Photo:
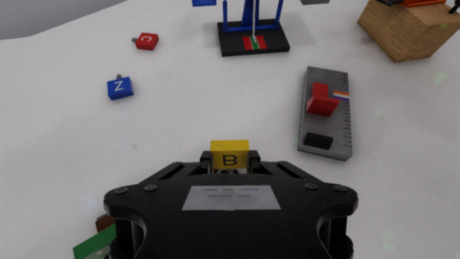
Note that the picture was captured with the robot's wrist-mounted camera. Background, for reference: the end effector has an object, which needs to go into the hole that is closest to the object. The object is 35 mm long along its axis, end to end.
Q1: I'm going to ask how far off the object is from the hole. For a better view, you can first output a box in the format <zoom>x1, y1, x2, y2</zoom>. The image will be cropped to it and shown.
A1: <zoom>170, 100, 270, 200</zoom>
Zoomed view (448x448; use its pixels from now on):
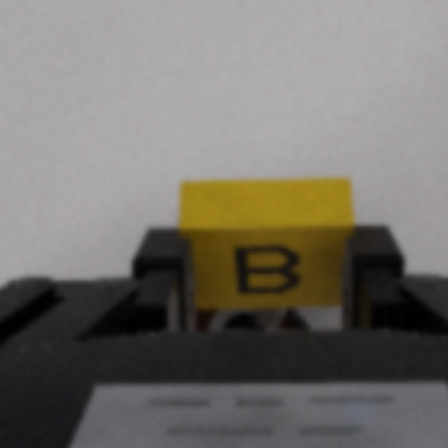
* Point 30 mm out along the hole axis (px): (241, 275)
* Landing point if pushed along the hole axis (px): (268, 334)
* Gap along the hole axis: 9.3 mm
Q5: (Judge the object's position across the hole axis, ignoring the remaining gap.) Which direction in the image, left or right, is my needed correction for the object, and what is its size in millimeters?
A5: Left, 4.4 mm
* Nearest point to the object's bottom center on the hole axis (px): (244, 319)
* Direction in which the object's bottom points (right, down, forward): [0.01, 0.65, 0.76]
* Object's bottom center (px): (268, 317)
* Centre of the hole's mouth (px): (245, 336)
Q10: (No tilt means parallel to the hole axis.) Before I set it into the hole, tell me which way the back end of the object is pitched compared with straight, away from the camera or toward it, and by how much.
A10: Away from the camera by 10°
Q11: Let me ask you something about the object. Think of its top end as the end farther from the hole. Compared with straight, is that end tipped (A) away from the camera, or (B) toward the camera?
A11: A
